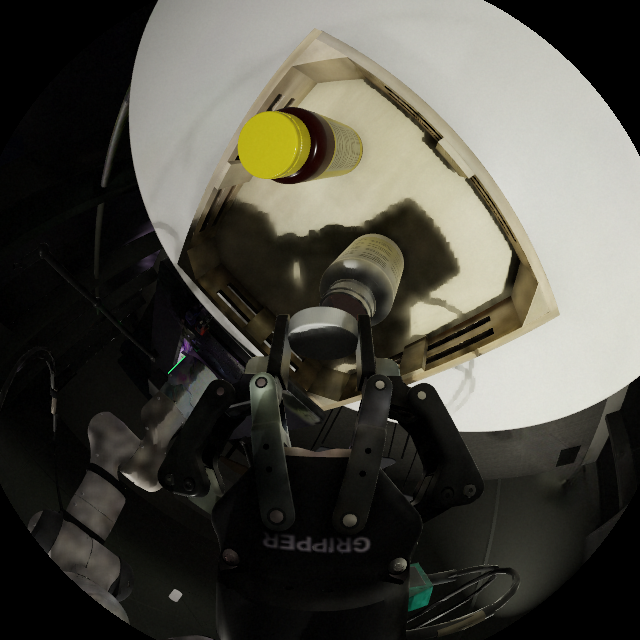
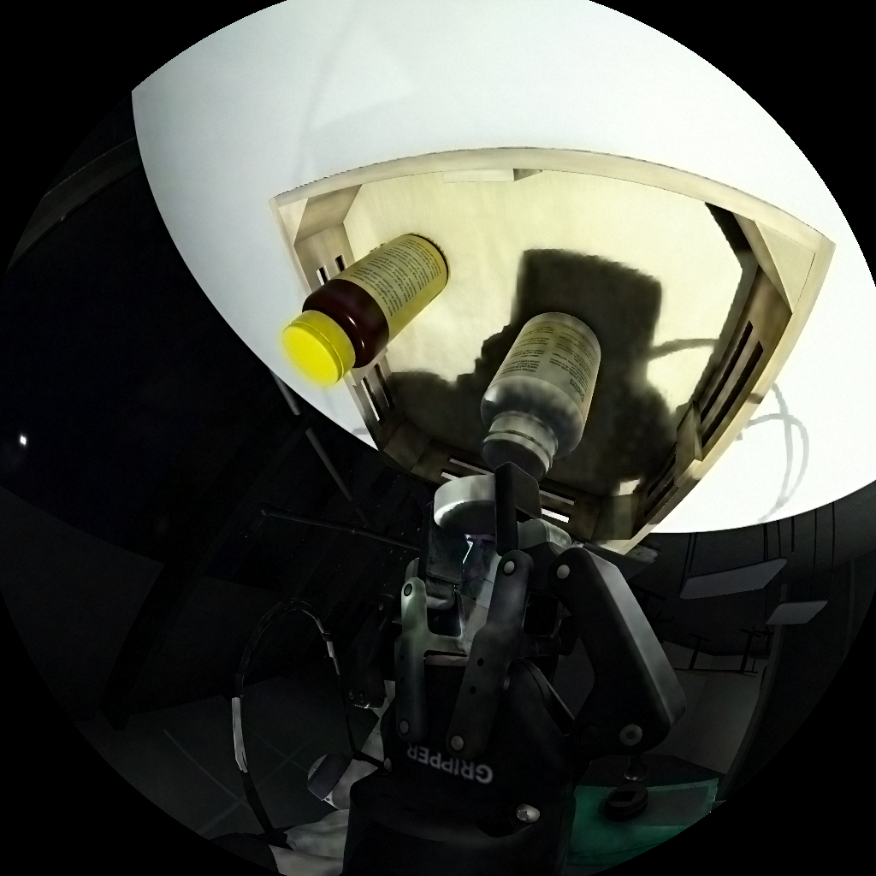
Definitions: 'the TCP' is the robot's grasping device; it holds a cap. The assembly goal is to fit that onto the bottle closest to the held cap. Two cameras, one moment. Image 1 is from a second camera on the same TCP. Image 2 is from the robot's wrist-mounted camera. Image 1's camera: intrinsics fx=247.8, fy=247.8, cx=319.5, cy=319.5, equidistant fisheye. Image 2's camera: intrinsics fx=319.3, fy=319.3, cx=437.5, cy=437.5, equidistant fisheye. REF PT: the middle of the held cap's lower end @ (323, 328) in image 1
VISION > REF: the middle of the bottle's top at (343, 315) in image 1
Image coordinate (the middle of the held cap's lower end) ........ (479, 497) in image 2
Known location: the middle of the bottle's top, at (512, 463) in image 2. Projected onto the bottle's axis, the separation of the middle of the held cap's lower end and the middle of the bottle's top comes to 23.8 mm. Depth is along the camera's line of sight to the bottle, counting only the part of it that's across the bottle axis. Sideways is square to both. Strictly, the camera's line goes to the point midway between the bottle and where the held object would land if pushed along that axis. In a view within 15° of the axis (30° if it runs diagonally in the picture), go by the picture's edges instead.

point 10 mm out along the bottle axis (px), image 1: (337, 323)
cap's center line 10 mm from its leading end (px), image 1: (322, 343)
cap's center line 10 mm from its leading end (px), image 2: (480, 517)
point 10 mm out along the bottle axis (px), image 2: (504, 479)
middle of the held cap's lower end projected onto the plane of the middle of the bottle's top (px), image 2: (499, 456)
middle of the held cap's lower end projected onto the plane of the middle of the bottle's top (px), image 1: (337, 306)

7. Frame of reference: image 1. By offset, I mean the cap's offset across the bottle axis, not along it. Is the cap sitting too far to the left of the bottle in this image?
Yes

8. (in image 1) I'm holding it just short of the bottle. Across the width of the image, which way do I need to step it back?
To the right.

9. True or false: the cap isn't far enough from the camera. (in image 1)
True

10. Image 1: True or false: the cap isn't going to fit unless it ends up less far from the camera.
False

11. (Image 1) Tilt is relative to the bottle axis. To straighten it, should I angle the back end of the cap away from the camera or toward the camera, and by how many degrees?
Toward the camera, 9.7 degrees

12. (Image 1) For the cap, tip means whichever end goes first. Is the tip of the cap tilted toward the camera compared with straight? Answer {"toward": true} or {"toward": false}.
{"toward": true}

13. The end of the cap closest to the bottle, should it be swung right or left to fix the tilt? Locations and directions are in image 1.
It should be swung right.

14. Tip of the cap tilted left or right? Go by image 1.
Left

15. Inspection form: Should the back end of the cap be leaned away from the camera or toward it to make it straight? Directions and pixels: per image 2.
The back end should be leaned 5.4° away from the camera.

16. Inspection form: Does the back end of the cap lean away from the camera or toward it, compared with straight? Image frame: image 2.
The back end leans 5.4° toward the camera.

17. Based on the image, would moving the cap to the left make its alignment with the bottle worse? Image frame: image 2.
Yes

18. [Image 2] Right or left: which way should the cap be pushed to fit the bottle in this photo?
It should be pushed to the right.
